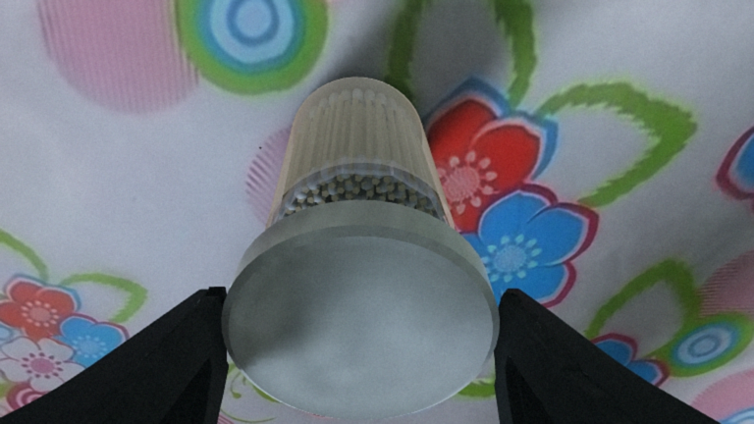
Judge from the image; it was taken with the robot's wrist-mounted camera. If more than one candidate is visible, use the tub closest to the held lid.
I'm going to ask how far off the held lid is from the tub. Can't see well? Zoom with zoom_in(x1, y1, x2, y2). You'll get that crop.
zoom_in(180, 0, 600, 420)
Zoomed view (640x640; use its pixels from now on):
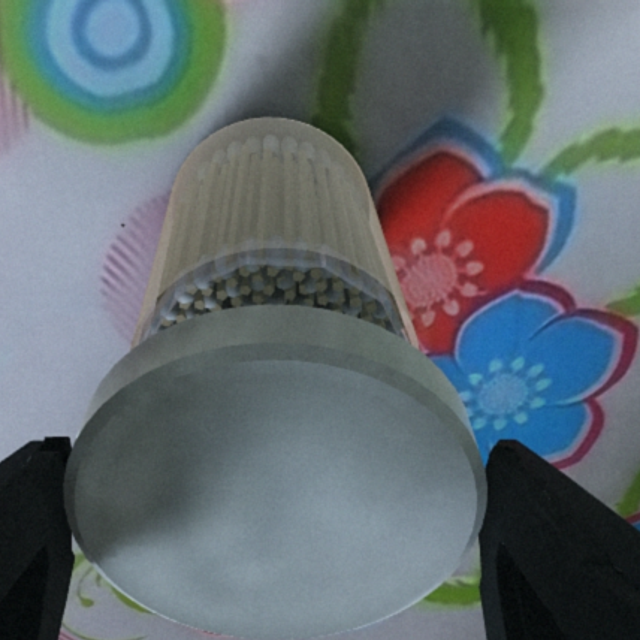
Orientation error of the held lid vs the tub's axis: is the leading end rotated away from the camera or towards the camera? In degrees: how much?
1° towards
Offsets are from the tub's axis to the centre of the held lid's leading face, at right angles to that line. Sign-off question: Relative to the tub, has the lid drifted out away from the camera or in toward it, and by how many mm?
In toward the camera, 7 mm
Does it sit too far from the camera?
No.
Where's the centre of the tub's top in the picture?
(276, 379)
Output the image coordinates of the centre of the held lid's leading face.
(278, 470)
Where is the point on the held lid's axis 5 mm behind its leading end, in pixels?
(278, 496)
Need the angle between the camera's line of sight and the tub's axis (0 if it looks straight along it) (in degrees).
37
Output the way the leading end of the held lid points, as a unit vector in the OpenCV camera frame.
[-0.02, -0.55, 0.84]
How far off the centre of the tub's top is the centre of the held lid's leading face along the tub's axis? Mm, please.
31 mm
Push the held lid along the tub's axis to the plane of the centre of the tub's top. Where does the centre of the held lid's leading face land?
(274, 347)
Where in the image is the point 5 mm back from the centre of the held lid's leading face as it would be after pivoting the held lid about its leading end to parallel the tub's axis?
(279, 496)
